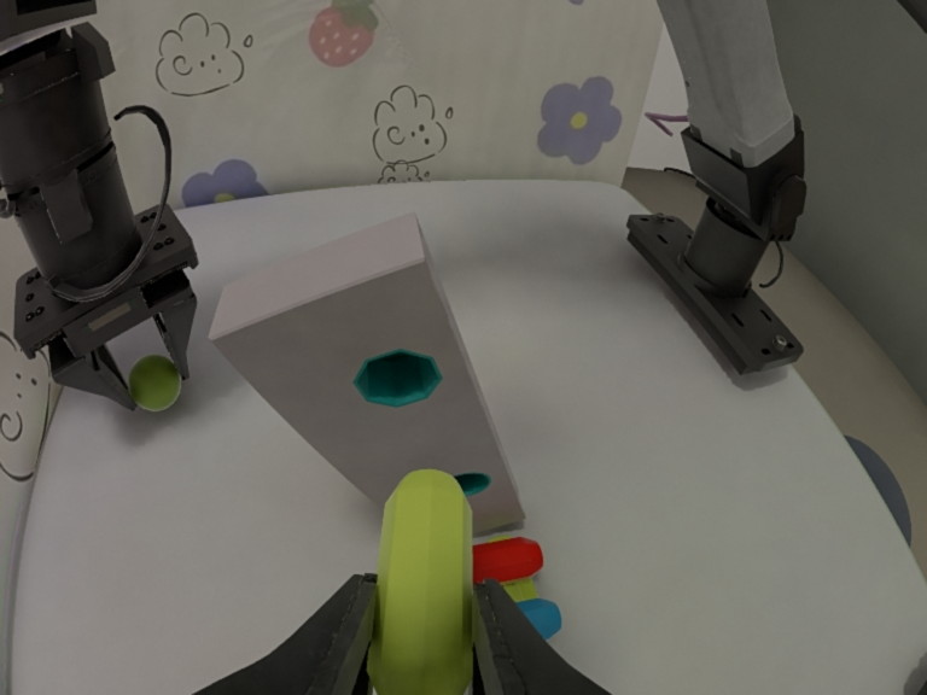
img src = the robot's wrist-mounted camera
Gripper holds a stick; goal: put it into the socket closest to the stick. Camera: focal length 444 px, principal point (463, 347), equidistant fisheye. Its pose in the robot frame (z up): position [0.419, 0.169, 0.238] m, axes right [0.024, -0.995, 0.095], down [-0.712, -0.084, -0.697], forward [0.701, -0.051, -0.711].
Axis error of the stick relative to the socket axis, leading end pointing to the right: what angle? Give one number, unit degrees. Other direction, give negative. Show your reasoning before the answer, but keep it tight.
Leading end at (430, 483)
30 mm back along its center line: (423, 603)
If it were straight, that would be at (452, 605)
The difference has a component of 28.2 px to the left
At about 4.87 px/mm, that's 28.2 / 4.87 = 5.8 mm
Its rear end leans asin(5.8 / 30) = 11° that way, so its leading end points to the right
Answer: 11
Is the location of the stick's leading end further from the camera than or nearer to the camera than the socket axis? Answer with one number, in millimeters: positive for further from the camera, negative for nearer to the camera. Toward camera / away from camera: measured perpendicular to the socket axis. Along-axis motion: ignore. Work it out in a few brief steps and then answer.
Leading end at (430, 483), socket at (398, 380)
Gap along the axis ≈ 24.2 mm
Pushed straight in, it lands at (417, 403)
Its miss has a component of 25.2 px further from the camera
Scale that way ≈ 2.38 px/mm
Offset = 25.2 / 2.38 = 10.6 mm
Answer: 10.6
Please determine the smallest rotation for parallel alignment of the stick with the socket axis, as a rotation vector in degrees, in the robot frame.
[1, -6, 12]
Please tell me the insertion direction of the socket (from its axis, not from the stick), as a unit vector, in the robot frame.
[0.98, 0.21, 0.00]
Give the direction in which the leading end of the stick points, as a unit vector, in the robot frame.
[0.99, 0.01, -0.10]
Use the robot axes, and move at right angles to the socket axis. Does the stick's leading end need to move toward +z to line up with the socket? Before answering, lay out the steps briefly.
Move to the right ≈ -4.1 mm, along [0.21, -0.97, 0.09]
Move further from the camera ≈ -10.6 mm, along [0.02, -0.08, -1.00]
z: -4.1 × 0.09 + -10.6 × -1.0 = 10.2 mm
Answer: yes
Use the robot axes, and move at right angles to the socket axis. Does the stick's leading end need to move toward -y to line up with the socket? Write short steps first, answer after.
Move to the right ≈ -4.1 mm, along [0.21, -0.97, 0.09]
Move further from the camera ≈ -10.6 mm, along [0.02, -0.08, -1.00]
y: -4.1 × -0.97 + -10.6 × -0.08 = 4.8 mm
Answer: no
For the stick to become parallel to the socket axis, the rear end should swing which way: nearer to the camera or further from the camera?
further
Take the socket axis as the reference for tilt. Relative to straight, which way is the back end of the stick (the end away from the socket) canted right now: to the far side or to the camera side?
Camera side
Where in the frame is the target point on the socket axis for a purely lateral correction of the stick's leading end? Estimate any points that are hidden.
(409, 464)
